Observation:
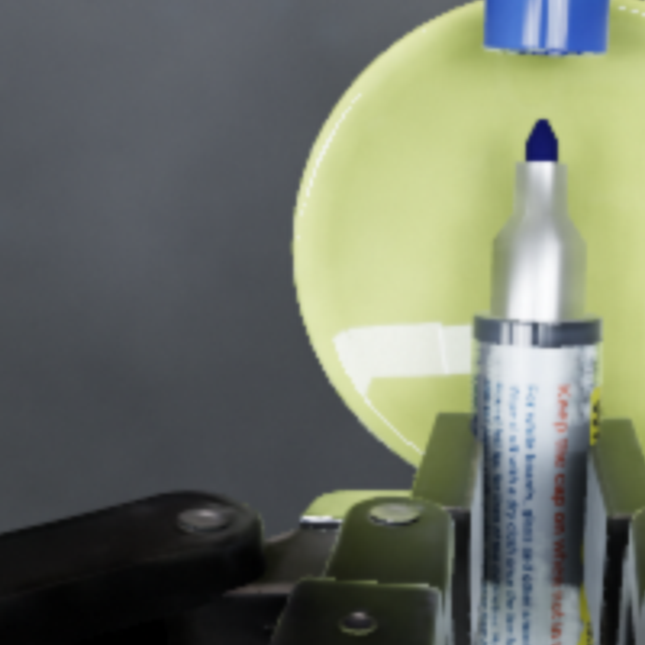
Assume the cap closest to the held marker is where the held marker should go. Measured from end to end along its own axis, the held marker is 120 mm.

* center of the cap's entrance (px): (545, 52)
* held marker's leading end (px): (542, 118)
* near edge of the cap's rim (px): (545, 50)
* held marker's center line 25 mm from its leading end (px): (538, 297)
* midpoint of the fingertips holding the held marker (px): (533, 475)
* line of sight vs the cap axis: 87°
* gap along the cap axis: 9.2 mm
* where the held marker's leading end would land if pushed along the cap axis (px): (545, 52)
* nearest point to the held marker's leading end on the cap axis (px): (542, 117)

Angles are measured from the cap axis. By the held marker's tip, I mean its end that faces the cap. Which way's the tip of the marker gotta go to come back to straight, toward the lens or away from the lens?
Toward

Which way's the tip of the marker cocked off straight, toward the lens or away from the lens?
Away

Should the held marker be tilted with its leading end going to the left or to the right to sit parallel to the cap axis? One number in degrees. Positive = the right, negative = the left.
1
